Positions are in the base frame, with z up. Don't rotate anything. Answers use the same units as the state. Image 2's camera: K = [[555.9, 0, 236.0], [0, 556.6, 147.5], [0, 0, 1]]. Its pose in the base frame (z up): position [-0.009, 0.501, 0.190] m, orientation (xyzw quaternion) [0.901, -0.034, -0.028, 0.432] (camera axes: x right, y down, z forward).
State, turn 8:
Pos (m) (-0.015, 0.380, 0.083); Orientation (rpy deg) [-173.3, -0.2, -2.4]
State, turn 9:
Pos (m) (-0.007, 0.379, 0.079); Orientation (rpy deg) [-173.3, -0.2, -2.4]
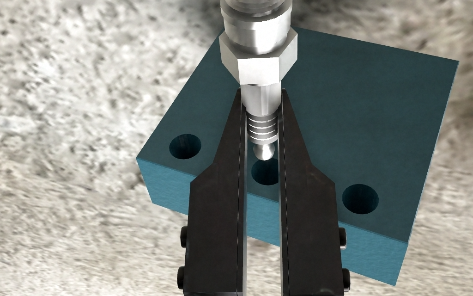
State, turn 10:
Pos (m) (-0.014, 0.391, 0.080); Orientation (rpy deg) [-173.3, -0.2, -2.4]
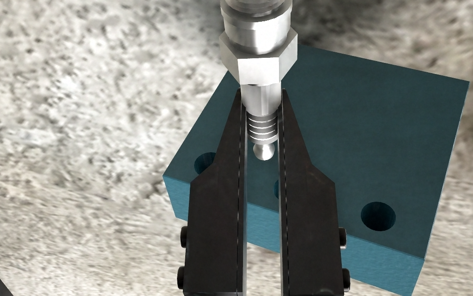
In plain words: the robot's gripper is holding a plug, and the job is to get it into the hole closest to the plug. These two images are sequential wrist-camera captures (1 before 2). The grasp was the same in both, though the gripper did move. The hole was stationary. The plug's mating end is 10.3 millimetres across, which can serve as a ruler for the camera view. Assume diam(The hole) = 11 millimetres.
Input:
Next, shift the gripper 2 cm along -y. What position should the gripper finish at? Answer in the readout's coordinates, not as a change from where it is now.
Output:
(-0.014, 0.371, 0.080)

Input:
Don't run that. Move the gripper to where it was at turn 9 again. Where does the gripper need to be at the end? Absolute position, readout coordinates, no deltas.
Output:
(-0.007, 0.379, 0.079)

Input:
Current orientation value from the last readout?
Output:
[-173.3, -0.2, -2.4]
